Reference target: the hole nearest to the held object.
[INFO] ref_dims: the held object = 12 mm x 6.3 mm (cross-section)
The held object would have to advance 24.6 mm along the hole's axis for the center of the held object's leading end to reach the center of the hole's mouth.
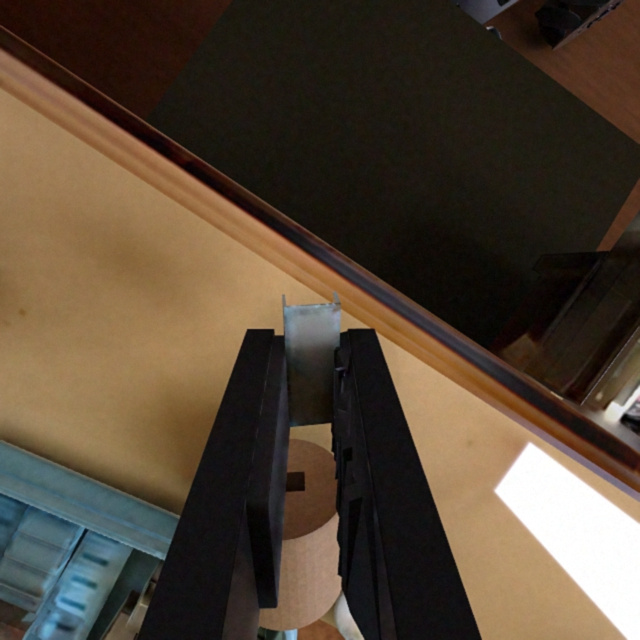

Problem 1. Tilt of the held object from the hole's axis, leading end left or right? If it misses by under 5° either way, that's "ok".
ok
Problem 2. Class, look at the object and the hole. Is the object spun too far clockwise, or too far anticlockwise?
anticlockwise
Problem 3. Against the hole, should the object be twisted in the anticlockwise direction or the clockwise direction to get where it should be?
clockwise
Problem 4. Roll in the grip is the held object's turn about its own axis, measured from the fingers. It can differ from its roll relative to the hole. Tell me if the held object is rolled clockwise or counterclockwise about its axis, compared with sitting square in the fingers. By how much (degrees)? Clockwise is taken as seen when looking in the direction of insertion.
counterclockwise, 7°
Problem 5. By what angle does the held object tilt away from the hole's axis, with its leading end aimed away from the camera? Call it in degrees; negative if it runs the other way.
4
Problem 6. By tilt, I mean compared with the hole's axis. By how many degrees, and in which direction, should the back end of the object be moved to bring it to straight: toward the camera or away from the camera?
4°, away from the camera
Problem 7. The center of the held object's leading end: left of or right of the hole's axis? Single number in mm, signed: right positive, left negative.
9
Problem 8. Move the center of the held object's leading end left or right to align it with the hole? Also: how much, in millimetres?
left, 9 mm
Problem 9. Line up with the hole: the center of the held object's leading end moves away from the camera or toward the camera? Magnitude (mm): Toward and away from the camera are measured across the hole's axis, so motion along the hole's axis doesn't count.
away, 3 mm
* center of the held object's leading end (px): (311, 416)
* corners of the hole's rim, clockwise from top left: (260, 473), (304, 471), (305, 490), (258, 493)
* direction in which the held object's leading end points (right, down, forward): [0.00, 0.88, 0.48]
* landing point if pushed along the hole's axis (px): (313, 487)
